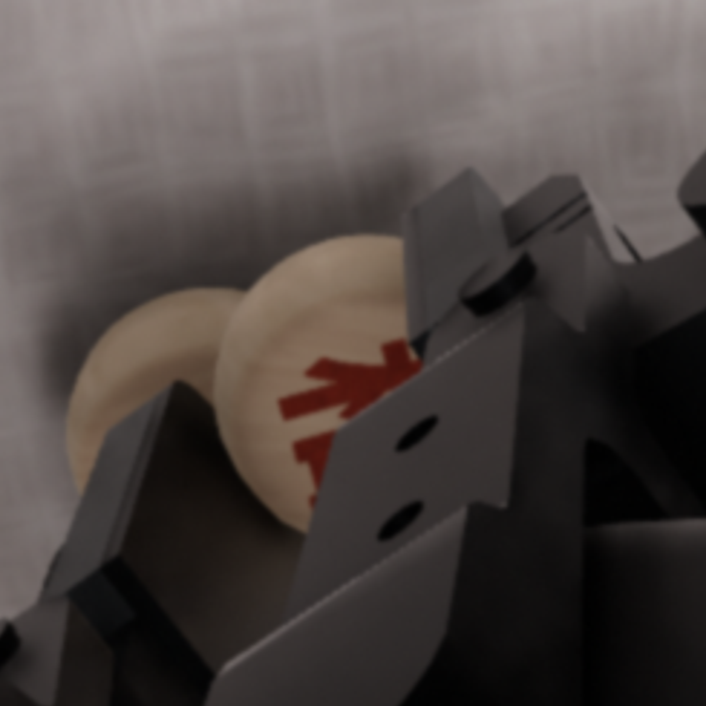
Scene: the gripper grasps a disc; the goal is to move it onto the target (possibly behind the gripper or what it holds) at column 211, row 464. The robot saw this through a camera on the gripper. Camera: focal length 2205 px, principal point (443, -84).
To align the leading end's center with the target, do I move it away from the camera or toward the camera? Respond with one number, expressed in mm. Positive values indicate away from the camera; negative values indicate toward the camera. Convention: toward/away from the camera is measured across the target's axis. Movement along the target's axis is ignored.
+10
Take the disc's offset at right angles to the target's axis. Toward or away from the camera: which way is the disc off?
Toward the camera
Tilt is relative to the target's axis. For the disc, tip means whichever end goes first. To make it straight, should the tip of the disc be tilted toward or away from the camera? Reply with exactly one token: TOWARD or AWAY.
TOWARD
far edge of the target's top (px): (228, 574)
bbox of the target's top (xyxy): [75, 349, 343, 575]
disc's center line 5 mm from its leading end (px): (366, 385)
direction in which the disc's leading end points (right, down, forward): [-0.16, -0.30, 0.94]
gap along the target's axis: 3 mm
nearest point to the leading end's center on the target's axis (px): (213, 484)
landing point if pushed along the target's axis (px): (355, 338)
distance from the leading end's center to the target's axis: 17 mm
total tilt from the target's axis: 4 degrees
